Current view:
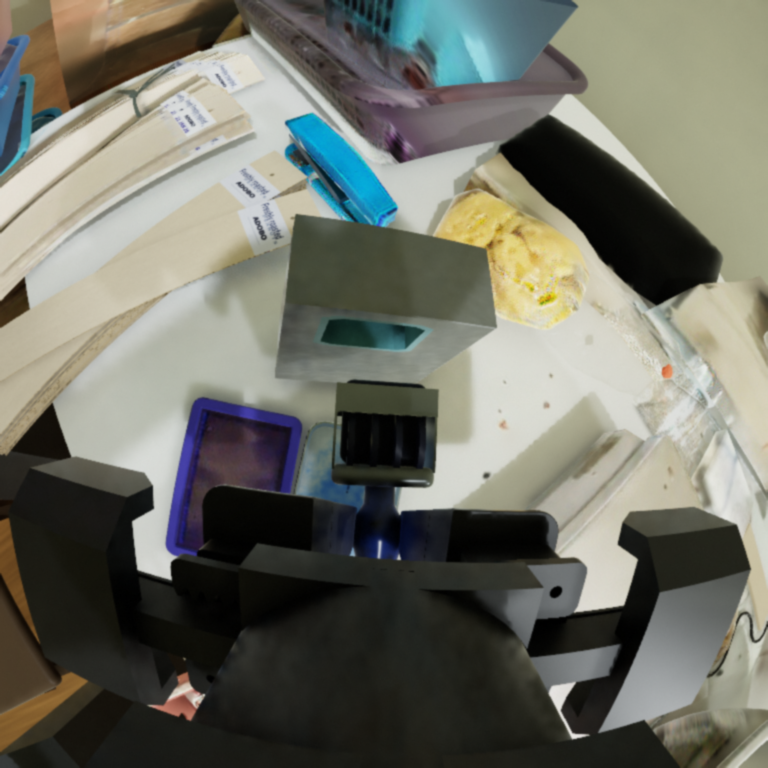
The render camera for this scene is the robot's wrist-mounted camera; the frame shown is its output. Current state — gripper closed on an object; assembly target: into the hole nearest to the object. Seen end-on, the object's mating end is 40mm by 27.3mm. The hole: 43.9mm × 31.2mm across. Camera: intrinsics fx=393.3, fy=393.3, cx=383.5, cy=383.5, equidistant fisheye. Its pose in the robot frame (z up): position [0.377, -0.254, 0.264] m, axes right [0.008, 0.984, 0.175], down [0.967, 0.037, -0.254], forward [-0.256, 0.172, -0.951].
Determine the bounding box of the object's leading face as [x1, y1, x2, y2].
[346, 377, 426, 388]
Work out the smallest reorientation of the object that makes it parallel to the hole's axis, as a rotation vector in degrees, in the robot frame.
[0, -5, 2]
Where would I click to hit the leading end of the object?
x=385, y=383
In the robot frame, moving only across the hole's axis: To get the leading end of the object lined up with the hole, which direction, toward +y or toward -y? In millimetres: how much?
4.1 mm -y
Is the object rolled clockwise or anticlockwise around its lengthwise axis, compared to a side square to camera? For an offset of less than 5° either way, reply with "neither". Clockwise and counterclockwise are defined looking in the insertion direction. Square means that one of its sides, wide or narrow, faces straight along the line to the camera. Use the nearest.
clockwise
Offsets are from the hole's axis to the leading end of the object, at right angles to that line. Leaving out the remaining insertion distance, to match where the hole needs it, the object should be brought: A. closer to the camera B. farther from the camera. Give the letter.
B
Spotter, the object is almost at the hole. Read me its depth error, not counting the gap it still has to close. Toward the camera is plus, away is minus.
+12.9 mm
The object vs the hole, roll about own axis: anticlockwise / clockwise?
anticlockwise
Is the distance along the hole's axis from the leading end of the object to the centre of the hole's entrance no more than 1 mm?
no
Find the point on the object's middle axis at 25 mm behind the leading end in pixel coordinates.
x=382, y=443
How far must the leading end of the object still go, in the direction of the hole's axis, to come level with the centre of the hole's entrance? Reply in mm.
26.5 mm
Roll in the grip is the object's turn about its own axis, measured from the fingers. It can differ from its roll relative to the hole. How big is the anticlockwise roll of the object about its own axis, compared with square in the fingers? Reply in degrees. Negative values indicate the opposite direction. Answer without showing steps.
-6
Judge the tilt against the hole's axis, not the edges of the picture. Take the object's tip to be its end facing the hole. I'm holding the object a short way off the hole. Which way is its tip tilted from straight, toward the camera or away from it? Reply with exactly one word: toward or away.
toward
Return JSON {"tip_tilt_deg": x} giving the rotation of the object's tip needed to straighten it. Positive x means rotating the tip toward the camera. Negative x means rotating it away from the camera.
{"tip_tilt_deg": -5}
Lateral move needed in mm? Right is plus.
-6.3 mm
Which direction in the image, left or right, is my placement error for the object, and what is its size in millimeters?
Right, 6.3 mm
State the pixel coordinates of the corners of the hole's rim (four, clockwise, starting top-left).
x=330, y=317, x=427, y=328, x=403, y=350, x=319, y=343
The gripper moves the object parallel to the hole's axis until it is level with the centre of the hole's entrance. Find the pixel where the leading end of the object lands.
x=384, y=324
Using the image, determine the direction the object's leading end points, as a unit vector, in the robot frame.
[-0.99, 0.04, 0.09]
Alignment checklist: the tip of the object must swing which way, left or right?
left
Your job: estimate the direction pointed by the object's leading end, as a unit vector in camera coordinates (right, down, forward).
[0.05, -0.98, 0.17]
